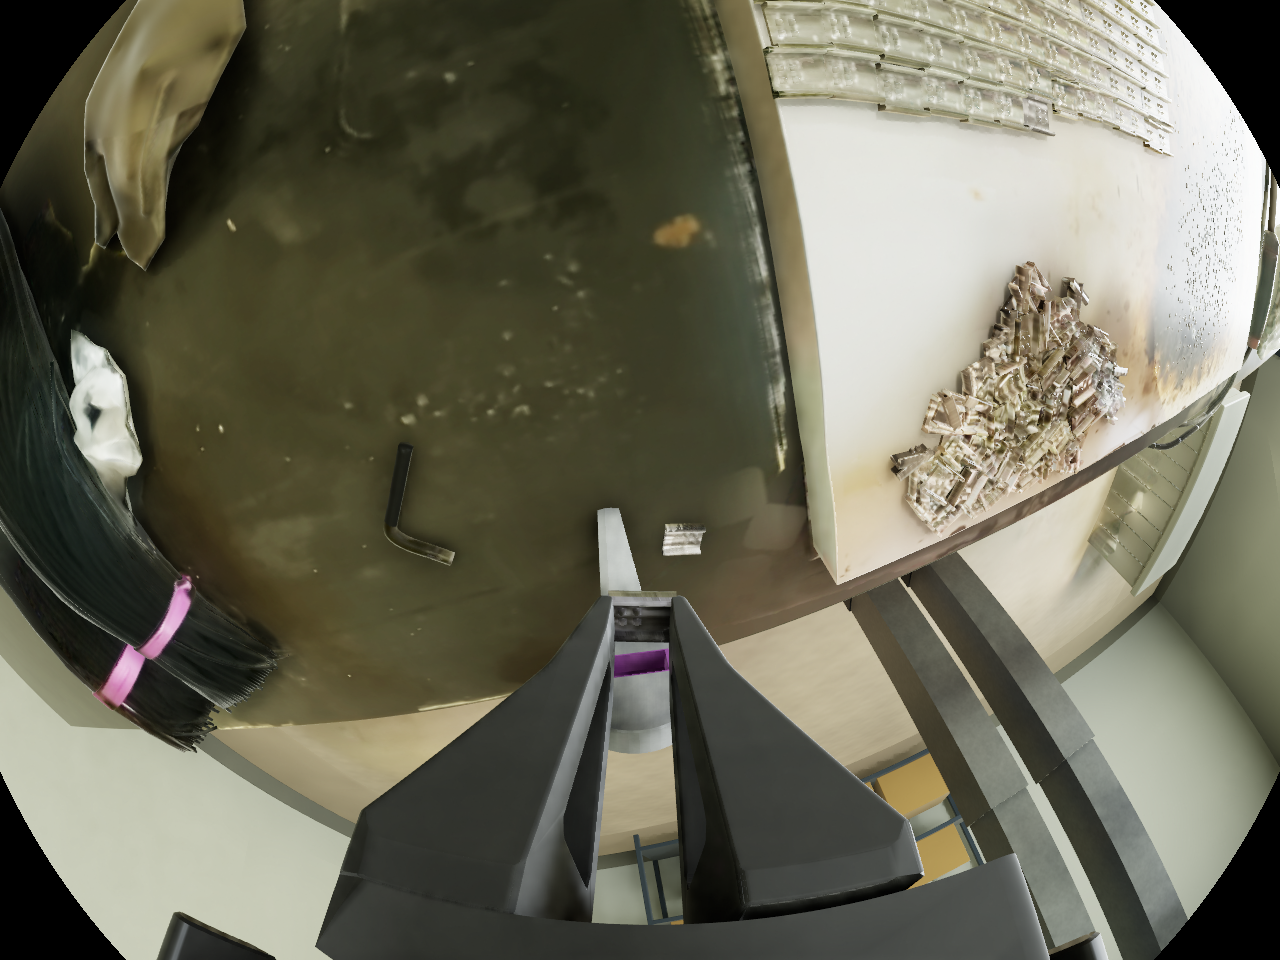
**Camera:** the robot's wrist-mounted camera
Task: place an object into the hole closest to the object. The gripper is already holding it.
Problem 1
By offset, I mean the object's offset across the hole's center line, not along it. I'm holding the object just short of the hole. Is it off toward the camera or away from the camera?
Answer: It's off toward the camera.

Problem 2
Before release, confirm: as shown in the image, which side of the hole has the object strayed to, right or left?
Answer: Right

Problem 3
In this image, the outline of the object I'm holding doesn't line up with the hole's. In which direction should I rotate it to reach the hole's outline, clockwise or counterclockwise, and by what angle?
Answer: Counterclockwise, 10°.

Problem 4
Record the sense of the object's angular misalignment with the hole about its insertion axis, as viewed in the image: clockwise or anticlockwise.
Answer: clockwise

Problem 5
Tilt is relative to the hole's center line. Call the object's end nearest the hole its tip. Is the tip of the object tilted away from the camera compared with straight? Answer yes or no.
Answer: no

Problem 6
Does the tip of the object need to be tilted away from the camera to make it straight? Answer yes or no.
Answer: yes

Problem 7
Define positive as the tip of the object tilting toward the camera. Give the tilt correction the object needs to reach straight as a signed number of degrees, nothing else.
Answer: -6
